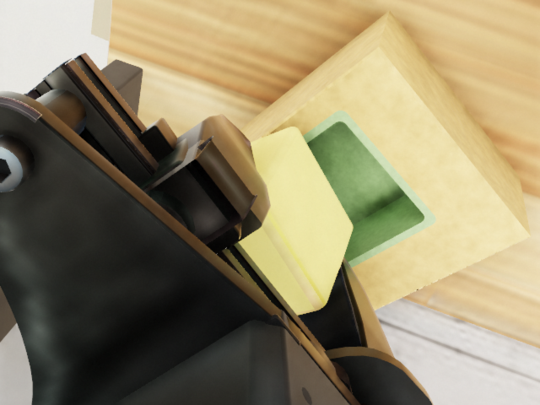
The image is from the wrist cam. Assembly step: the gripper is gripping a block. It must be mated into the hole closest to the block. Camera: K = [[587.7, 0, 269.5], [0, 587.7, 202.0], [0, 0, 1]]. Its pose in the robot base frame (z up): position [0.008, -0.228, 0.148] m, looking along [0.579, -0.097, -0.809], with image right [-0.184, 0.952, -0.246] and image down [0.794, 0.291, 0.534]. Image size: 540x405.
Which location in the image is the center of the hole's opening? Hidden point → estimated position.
(333, 202)
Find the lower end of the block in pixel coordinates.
(277, 192)
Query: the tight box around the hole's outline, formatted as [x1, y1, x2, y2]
[245, 118, 427, 273]
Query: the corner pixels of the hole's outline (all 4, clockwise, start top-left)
(245, 187), (341, 118), (427, 218), (327, 273)
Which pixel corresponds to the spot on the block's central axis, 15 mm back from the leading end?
(257, 229)
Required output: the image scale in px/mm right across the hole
4.1
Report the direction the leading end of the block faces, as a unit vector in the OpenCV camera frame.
[0.31, -0.56, 0.77]
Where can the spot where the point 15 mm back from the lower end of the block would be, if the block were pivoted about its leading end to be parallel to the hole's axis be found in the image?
(261, 227)
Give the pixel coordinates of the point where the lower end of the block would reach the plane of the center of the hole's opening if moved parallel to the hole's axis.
(278, 189)
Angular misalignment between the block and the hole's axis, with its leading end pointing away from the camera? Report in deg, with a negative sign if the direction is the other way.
-4
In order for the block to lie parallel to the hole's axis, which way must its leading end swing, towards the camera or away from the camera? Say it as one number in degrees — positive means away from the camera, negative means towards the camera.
4
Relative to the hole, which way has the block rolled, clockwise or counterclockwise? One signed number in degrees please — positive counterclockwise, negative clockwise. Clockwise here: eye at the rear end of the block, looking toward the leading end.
-13
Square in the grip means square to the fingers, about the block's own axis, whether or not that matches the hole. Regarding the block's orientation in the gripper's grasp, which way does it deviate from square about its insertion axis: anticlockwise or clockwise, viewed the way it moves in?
Clockwise
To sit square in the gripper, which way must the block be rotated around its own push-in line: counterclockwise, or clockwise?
It must be rotated counterclockwise, by 6 degrees.
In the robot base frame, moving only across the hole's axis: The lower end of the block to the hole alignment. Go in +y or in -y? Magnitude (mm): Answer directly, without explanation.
13.9 mm +y
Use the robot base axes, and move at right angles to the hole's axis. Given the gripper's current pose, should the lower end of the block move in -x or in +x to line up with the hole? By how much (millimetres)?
1.0 mm -x
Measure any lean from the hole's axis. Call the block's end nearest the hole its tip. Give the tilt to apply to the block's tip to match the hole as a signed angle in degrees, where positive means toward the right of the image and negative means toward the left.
-3°
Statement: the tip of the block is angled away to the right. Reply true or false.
true
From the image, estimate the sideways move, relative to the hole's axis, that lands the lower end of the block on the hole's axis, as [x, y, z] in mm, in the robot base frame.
[-1.0, 13.9, 0.0]
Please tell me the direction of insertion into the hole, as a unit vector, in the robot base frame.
[0.00, 0.00, -1.00]
